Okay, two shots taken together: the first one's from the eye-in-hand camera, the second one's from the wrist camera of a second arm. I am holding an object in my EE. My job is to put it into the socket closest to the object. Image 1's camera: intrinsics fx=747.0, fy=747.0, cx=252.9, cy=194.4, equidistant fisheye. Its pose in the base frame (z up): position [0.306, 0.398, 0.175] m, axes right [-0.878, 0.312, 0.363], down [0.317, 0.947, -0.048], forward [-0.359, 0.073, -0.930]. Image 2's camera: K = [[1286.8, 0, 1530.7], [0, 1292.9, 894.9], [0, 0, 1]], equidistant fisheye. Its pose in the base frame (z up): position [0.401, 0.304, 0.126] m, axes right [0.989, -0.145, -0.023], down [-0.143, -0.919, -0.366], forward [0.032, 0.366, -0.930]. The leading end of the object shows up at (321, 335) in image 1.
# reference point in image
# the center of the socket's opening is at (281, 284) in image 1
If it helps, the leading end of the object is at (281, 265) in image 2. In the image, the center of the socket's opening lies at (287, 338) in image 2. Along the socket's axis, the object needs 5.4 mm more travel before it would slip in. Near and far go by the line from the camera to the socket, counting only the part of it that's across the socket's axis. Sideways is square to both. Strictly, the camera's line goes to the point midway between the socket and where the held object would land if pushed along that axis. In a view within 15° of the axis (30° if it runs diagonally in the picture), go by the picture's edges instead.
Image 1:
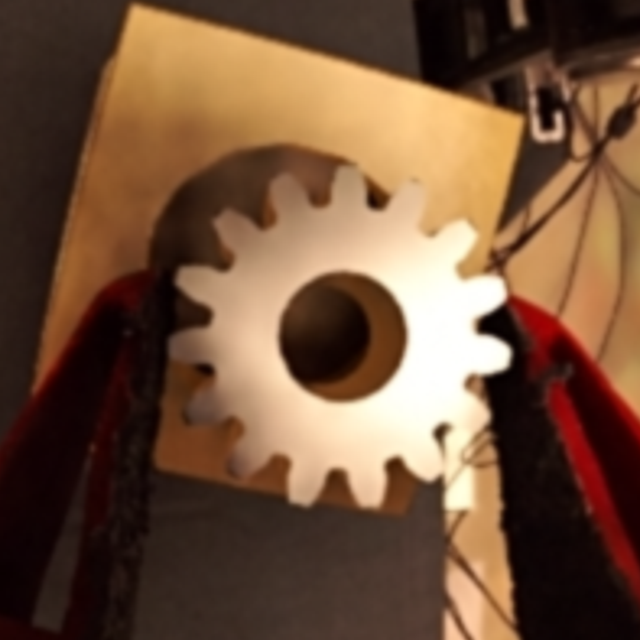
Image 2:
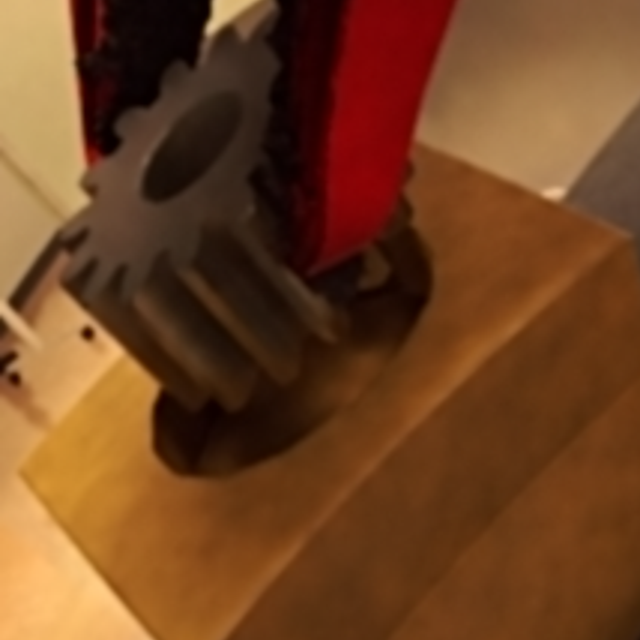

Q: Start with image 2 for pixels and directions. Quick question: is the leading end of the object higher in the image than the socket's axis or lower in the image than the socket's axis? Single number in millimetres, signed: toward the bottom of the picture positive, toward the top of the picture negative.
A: -3.5
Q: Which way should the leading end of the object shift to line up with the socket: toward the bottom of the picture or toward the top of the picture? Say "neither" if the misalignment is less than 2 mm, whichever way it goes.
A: down
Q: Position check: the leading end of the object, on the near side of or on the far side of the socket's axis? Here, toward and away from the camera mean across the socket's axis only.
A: far side
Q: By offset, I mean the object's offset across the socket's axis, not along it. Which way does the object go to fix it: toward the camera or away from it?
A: Toward the camera, 8.2 mm.
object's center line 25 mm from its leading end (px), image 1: (344, 337)
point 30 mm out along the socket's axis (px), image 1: (309, 327)
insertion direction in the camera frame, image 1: [-0.08, -0.05, 1.00]
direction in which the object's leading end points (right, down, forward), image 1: [-0.02, 0.18, 0.98]
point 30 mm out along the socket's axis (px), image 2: (200, 152)
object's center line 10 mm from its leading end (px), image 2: (246, 220)
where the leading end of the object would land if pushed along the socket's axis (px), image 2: (295, 295)
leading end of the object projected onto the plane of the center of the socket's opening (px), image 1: (315, 327)
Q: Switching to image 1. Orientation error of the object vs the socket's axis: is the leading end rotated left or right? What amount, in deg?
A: right, 3°
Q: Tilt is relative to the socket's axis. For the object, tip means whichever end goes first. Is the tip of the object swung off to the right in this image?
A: Yes.
